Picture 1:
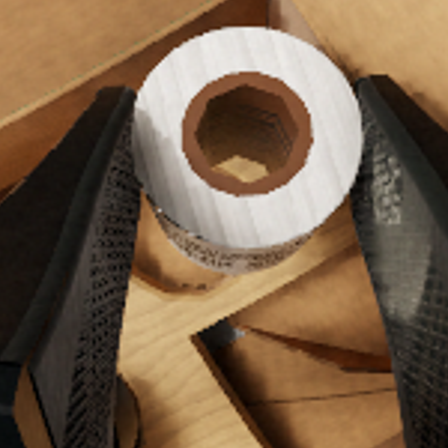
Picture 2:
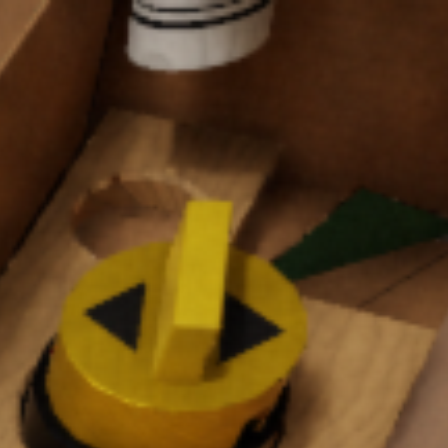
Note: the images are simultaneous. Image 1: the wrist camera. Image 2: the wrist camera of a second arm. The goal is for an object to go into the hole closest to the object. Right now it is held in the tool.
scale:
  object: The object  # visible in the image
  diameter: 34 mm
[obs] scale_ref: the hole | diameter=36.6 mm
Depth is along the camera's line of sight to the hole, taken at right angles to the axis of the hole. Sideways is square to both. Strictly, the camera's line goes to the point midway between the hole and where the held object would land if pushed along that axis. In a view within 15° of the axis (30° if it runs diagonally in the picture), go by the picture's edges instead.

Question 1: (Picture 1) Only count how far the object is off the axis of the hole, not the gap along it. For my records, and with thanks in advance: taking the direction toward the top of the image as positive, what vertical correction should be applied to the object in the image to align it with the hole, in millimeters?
-11.8 mm

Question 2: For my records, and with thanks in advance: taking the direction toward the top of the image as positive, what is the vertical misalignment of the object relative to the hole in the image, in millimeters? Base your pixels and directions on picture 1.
+11.8 mm

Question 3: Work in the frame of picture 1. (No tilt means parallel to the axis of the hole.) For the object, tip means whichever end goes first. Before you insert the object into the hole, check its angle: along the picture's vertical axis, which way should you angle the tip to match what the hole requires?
Up

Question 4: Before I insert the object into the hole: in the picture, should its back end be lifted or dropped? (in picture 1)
Dropped

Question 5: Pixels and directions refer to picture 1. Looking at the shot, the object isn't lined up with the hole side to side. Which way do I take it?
Left

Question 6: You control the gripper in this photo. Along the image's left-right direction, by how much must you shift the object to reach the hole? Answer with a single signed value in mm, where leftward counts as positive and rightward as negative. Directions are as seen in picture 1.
+14.8 mm

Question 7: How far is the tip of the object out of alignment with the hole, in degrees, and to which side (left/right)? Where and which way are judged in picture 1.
3 degrees, left

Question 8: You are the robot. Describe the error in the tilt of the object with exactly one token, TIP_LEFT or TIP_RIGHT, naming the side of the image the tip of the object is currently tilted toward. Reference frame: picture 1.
TIP_LEFT

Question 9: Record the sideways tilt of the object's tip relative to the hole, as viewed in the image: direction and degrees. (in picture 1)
Left, 3°
